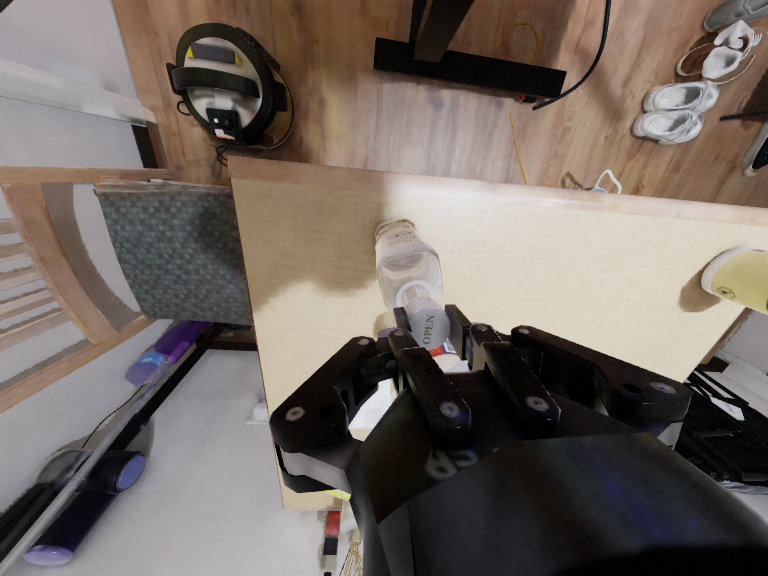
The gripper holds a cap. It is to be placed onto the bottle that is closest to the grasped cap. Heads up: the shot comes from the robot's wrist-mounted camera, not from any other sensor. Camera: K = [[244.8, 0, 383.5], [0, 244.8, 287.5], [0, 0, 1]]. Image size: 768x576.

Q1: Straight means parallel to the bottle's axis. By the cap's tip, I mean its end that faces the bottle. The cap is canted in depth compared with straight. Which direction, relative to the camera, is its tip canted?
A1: Away from the camera

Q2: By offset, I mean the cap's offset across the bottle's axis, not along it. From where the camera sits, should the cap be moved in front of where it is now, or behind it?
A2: in front

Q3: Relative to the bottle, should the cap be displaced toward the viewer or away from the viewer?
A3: Toward the viewer

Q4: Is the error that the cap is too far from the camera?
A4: Yes

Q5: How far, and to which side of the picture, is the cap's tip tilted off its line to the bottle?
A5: 3° to the left

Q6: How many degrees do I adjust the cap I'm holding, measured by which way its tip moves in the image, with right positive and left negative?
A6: 3°
